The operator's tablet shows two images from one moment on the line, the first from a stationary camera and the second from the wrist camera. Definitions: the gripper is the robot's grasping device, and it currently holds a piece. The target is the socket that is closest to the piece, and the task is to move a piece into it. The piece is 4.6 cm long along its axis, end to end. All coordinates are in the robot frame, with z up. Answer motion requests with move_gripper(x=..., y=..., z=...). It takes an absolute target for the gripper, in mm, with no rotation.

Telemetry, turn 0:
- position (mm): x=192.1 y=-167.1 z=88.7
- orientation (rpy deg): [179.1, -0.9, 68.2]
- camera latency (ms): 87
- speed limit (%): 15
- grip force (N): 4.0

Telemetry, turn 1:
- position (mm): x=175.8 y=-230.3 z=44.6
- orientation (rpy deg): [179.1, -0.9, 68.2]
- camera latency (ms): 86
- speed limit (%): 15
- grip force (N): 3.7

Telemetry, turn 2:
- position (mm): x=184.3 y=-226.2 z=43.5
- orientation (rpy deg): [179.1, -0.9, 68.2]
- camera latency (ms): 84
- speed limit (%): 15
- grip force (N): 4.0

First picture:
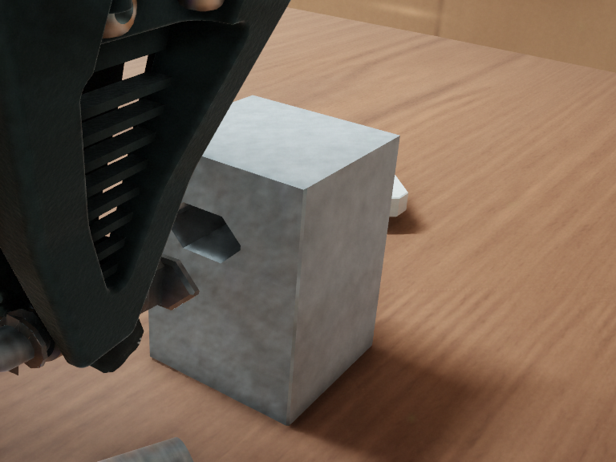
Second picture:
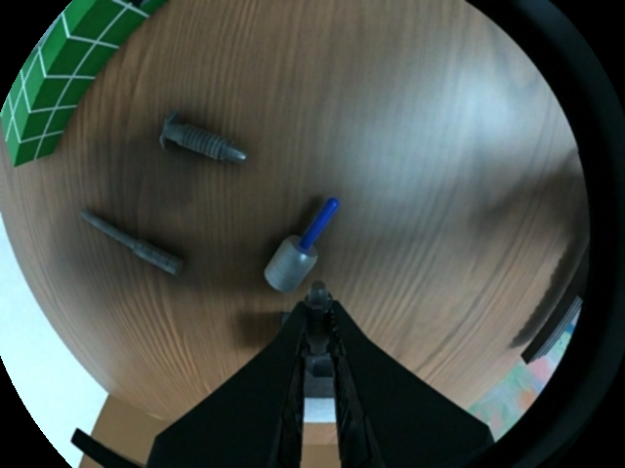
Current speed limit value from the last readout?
15%
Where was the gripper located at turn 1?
x=175.8 y=-230.3 z=44.6
